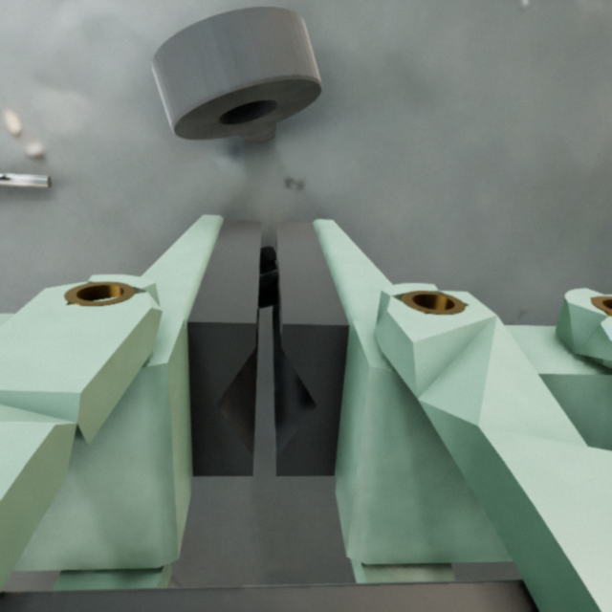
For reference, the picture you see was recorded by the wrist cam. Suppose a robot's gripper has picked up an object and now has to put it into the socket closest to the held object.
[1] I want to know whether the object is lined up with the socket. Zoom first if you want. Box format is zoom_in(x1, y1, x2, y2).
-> zoom_in(110, 30, 410, 330)
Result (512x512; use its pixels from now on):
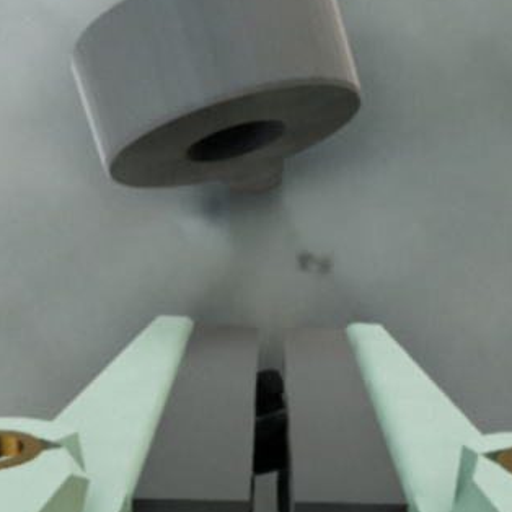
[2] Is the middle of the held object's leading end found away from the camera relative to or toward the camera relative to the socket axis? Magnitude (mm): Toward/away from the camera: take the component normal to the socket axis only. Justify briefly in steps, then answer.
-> Leading end at (256, 372), socket at (236, 141)
Gap along the axis ≈ 25.2 mm
Pushed straight in, it lands at (191, 159)
Its miss has a component of 4.2 px away from the camera
Scale that way ≈ 2.47 px/mm
Offset = 4.2 / 2.47 = 1.7 mm
Final answer: Away, 1.7 mm
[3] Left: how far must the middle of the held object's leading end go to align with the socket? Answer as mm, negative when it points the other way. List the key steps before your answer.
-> Leading end at (256, 372), socket at (236, 141)
Gap along the axis ≈ 25.2 mm
Pushed straight in, it lands at (191, 159)
Its miss has a component of 48.1 px left
Scale that way ≈ 8.86 px/mm
Offset = 48.1 / 8.86 = 5.4 mm
Final answer: -5.4
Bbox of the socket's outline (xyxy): [184, 119, 287, 162]
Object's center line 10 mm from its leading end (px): (282, 454)
